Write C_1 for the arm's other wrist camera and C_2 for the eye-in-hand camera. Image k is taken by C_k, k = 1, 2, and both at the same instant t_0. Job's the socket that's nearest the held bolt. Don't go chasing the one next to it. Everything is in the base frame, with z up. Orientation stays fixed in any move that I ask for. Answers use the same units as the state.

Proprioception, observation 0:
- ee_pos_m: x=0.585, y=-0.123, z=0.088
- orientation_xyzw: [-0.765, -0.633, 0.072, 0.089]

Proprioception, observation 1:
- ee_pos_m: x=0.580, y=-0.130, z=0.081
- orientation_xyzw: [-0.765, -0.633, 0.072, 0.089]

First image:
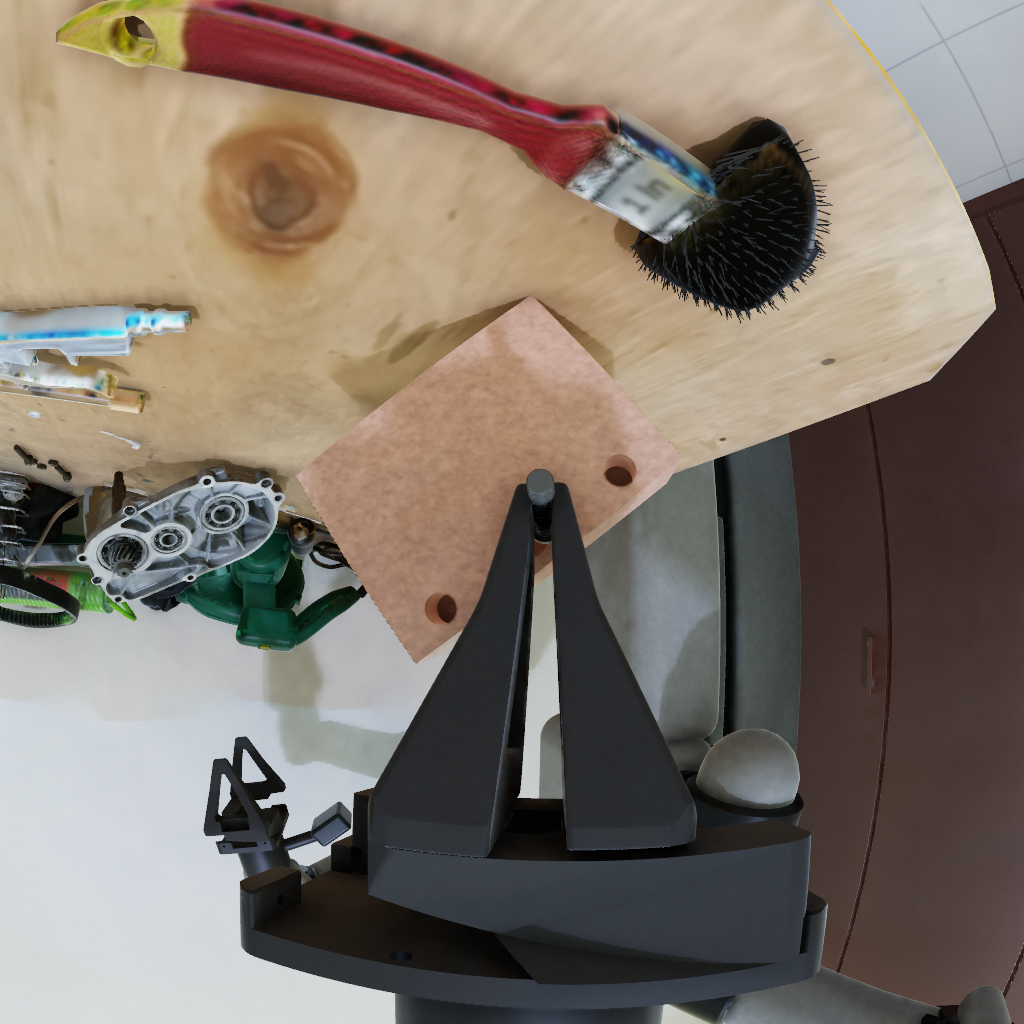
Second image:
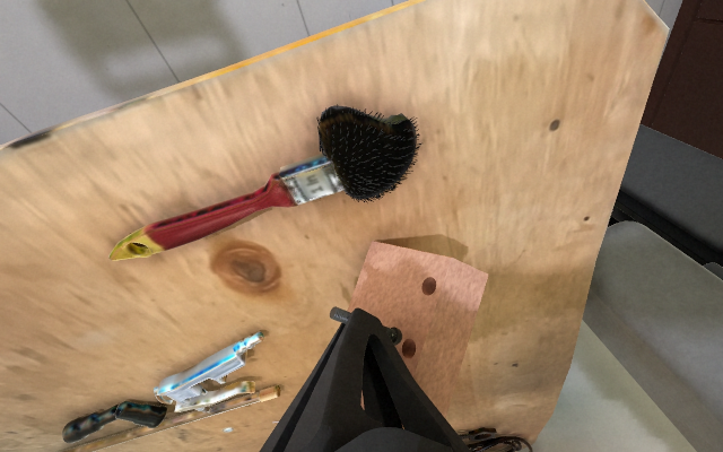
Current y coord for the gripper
-0.130
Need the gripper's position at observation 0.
x=0.585, y=-0.123, z=0.088
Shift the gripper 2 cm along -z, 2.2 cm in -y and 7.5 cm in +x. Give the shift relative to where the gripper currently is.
x=0.075, y=-0.022, z=-0.020
